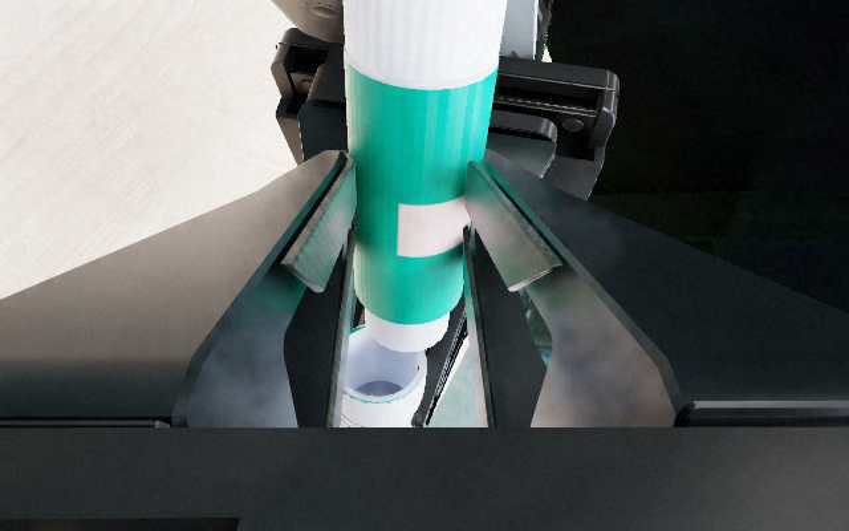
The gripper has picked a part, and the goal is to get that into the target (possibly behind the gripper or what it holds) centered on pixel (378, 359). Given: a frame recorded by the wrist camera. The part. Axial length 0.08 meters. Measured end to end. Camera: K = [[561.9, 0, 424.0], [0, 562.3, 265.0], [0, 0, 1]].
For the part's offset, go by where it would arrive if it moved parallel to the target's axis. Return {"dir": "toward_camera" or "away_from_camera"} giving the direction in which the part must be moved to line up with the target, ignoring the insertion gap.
{"dir": "toward_camera"}

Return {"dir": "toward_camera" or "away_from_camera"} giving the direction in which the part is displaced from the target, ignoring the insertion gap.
{"dir": "away_from_camera"}

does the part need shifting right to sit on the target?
no
